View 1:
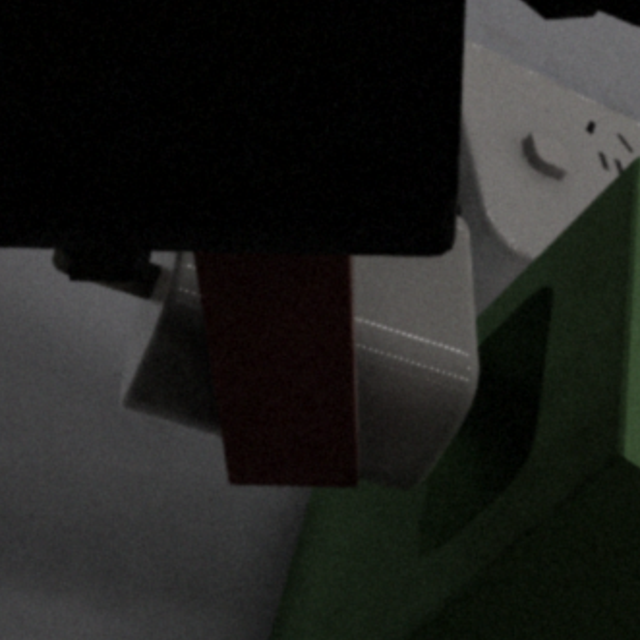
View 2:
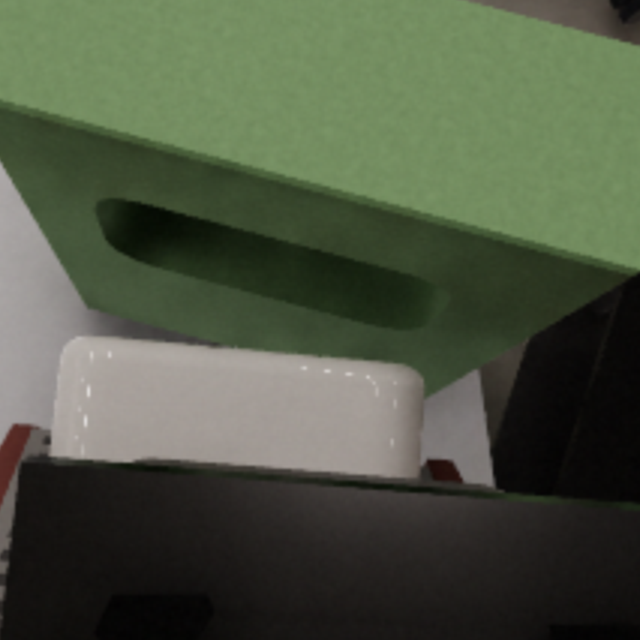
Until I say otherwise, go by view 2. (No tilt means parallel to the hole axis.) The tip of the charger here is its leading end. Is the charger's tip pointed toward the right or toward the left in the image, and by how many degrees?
Toward the left, 10.0°

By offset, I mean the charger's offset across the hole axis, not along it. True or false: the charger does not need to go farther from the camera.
False

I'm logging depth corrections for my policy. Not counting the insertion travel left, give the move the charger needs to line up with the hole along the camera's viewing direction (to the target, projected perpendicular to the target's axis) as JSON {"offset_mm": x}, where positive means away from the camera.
{"offset_mm": 6}

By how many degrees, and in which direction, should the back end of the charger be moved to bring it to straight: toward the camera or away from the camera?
10.8°, toward the camera
